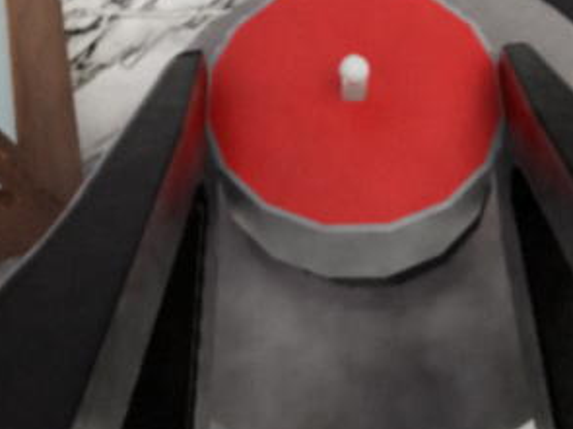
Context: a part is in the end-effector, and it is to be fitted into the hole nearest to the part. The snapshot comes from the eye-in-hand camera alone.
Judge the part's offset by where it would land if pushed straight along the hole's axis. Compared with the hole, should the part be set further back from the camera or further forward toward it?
Further back
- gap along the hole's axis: 22 mm

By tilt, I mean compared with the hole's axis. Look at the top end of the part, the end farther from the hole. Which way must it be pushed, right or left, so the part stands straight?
Left

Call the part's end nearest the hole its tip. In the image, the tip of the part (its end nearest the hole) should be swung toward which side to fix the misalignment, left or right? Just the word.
right

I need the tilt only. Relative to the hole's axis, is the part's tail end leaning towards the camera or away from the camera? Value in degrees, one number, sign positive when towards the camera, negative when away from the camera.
-0.9
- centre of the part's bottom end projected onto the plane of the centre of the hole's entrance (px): (374, 207)
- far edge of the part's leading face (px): (322, 38)
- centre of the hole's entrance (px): (371, 169)
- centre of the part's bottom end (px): (355, 146)
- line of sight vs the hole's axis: 25.9°
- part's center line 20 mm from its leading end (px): (354, 62)
